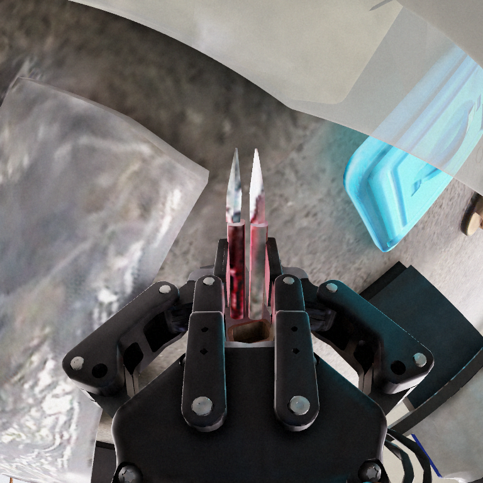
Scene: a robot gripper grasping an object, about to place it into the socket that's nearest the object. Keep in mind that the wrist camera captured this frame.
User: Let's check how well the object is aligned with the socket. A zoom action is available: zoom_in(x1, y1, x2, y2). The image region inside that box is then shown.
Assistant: zoom_in(140, 190, 340, 390)
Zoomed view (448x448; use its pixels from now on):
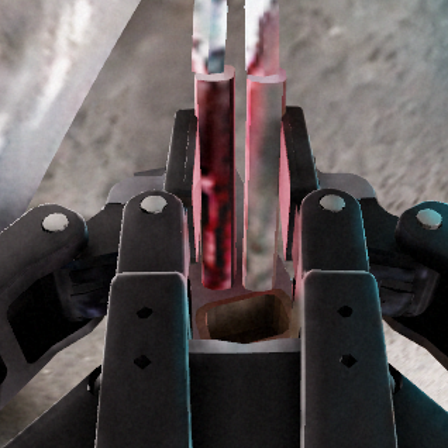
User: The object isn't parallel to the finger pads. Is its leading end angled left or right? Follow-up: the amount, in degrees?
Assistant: 0°
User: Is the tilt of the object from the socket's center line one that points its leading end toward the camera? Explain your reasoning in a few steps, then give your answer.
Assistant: If it were straight, the object would be seen about 40° from end-on
It's seen about 52° from end-on
Its back end leans 52 - 40 = 12° away from the camera, so its leading end points toward the camera
Final answer: Yes
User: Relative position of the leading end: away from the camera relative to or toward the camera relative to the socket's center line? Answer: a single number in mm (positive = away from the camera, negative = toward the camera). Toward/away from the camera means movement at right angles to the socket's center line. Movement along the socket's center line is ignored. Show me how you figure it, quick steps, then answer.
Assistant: Leading end at (239, 276), socket at (247, 320)
Gap along the axis ≈ 3.0 mm
Pushed straight in, it lands at (238, 283)
Its miss has a component of 37.0 px away from the camera
Scale that way ≈ 2.64 px/mm
Offset = 37.0 / 2.64 = 14.0 mm
Final answer: 14.0
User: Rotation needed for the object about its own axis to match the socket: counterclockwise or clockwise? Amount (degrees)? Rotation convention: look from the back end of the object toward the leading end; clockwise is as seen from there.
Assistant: Counterclockwise, 18°
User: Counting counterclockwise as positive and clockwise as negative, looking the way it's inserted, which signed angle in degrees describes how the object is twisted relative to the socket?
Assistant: -18°
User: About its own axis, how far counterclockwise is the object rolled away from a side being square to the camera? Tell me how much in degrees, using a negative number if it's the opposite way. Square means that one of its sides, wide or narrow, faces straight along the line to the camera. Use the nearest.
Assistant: 0
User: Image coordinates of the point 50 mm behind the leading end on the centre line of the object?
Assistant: (241, 123)
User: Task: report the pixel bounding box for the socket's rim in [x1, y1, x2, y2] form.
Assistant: [205, 294, 289, 348]
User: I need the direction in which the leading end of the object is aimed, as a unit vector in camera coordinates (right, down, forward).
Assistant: [0.00, 0.93, 0.37]
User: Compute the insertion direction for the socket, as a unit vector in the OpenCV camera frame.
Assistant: [0.01, 0.83, 0.55]
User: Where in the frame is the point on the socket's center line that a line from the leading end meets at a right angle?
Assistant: (247, 314)
